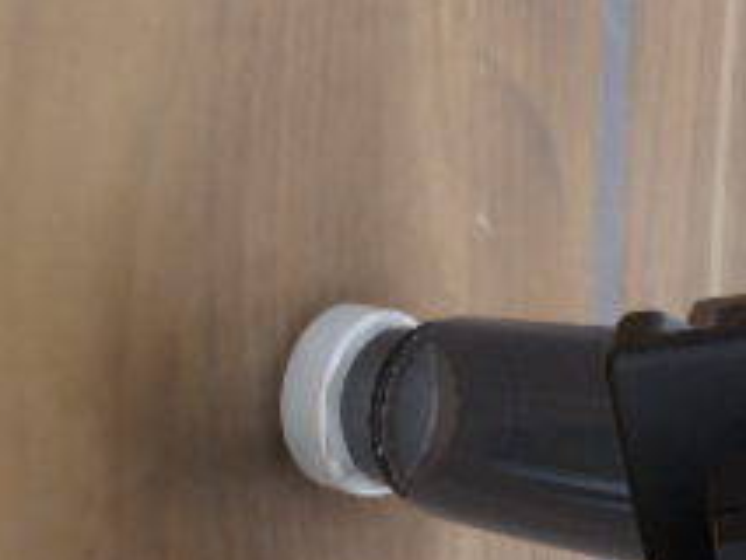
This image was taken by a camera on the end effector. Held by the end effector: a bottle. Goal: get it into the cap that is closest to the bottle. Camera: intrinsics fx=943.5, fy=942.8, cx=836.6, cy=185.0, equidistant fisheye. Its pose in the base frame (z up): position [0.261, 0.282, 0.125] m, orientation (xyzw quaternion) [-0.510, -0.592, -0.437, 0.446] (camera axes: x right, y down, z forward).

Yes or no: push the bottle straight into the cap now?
No. Swing the bottle's back end 9° farther from the camera, pivoting on its leading end. Then push it straight in.
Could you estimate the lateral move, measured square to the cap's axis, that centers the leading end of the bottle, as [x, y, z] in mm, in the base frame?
[0.2, -0.1, 0.0]
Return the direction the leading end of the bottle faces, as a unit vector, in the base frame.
[0.07, 0.15, -0.99]
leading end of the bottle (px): (401, 407)
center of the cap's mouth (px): (385, 405)
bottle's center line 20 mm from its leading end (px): (479, 421)
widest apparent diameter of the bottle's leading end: 162 px
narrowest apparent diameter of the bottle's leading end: 116 px
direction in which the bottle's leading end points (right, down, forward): [-0.93, 0.02, 0.36]
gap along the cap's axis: 4.0 mm
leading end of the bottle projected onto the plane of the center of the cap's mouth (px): (385, 403)
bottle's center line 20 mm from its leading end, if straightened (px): (490, 427)
